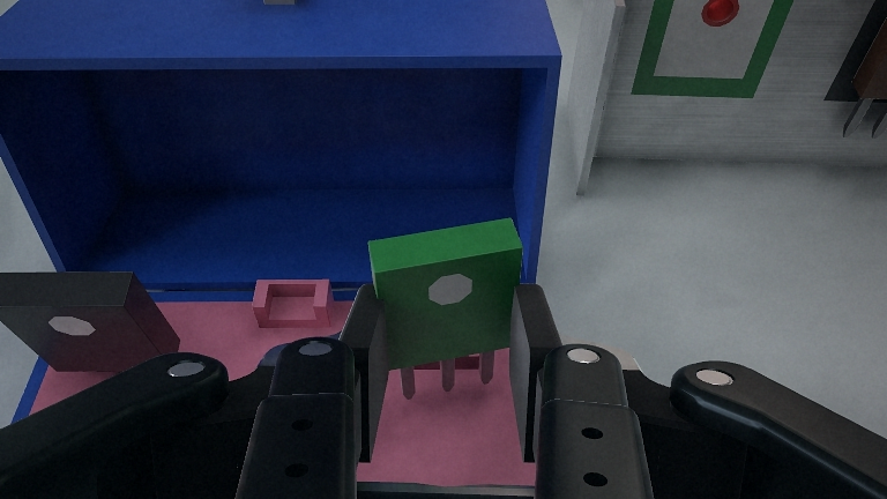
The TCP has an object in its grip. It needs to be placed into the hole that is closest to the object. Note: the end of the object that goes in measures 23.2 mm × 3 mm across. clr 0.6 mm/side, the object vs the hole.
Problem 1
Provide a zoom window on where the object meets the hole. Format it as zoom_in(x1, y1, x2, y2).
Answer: zoom_in(310, 200, 580, 470)
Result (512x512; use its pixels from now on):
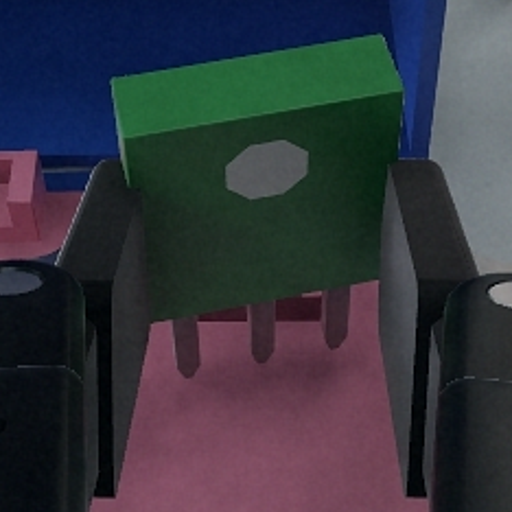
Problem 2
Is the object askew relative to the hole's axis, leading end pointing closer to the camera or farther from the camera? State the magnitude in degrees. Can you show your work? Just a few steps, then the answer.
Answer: If it were straight, the object would be seen about 29° from end-on
It's seen about 32° from end-on
Its top leans 32 - 29 = 3° farther from the camera, so its leading end points closer to the camera
Answer: Closer, 3 deg
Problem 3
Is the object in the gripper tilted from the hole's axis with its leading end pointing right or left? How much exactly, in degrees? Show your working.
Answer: Leading end at [261, 360]
50 mm back along its center line: [257, 109]
If it were straight, that would be at [263, 130]
The difference has a component of 6.6 px left
At about 9.36 px/mm, that's 6.6 / 9.36 = 0.7 mm
Its top leans asin(0.7 / 50) = 1° that way, so its leading end points right
Answer: Right, 1 deg
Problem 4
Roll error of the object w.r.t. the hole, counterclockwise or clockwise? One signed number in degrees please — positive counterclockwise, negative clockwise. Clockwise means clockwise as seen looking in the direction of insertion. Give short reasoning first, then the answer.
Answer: Across its leading end, its midline runs from [182, 375] to [339, 344]
Matched to the hole, that would run from [181, 361] to [342, 359]
So it's rolled about 12° counterclockwise
Answer: 12
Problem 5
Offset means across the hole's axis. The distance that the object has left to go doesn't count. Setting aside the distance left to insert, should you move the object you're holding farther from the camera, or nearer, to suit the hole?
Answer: Farther
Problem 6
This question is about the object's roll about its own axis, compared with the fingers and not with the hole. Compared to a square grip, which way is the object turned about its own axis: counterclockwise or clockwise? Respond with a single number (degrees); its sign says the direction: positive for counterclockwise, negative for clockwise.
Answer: 14
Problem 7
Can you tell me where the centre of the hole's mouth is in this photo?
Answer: [260, 308]
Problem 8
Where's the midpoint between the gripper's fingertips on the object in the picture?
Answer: [266, 235]
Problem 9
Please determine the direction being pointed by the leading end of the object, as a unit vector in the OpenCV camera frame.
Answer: [0.01, 0.69, 0.73]
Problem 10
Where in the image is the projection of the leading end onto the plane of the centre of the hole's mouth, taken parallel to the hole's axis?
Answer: [261, 369]
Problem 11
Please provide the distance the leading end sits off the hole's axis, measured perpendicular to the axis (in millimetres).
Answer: 9.5 mm
